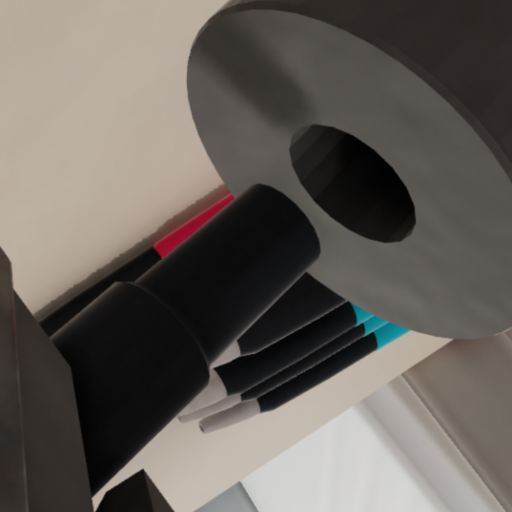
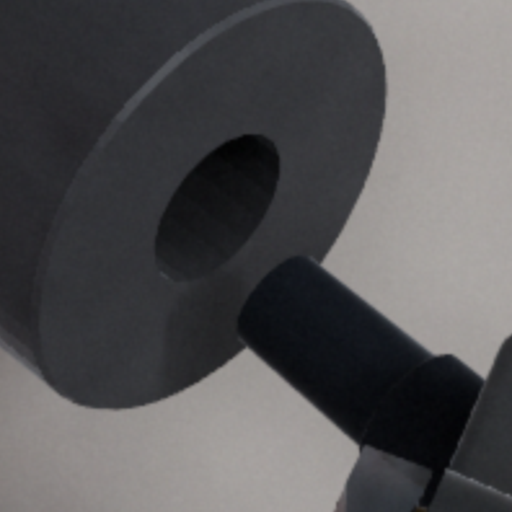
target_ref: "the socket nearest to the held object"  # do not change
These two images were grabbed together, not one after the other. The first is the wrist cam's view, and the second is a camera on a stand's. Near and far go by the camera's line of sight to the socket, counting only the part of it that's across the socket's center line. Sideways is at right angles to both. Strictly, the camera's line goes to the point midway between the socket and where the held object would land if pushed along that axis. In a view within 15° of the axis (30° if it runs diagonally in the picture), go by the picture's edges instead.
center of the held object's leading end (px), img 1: (281, 224)
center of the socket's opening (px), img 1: (351, 185)
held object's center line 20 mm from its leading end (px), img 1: (101, 387)
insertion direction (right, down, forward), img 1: [0.62, -0.66, 0.42]
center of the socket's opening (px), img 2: (217, 208)
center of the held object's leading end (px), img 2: (275, 299)
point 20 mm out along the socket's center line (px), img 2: (410, 352)
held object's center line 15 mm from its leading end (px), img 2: (420, 420)
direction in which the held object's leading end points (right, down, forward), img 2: [-0.71, -0.57, 0.41]
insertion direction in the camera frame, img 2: [-0.72, -0.52, 0.47]
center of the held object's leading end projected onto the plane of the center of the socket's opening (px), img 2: (199, 241)
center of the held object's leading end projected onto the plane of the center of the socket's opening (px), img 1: (342, 159)
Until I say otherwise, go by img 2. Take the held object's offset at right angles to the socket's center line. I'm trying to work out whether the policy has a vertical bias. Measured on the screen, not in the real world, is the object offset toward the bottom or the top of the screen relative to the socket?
Bottom
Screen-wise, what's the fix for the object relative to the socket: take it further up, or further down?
Take it further up on the screen.
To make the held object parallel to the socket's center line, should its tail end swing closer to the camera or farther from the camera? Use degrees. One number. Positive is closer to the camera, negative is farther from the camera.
4
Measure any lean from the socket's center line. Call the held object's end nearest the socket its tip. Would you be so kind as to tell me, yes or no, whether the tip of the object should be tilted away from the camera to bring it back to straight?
Yes
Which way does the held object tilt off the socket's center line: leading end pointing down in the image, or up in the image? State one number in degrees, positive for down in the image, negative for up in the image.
-3
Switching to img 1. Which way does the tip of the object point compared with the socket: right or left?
Right
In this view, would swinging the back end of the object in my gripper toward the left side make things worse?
Yes
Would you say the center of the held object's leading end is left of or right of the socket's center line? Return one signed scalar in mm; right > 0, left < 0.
-2.0
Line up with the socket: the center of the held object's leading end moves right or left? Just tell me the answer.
right
